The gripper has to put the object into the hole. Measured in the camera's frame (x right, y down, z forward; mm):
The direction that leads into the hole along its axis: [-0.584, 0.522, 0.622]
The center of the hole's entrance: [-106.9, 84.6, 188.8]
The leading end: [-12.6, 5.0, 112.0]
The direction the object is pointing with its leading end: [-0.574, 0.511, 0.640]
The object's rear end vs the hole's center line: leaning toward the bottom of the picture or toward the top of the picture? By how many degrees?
down, 1°
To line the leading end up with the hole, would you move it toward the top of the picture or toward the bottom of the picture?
down
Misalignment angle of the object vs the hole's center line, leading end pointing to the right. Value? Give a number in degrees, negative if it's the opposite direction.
+1
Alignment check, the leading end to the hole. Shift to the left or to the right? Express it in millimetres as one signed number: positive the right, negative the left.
-12
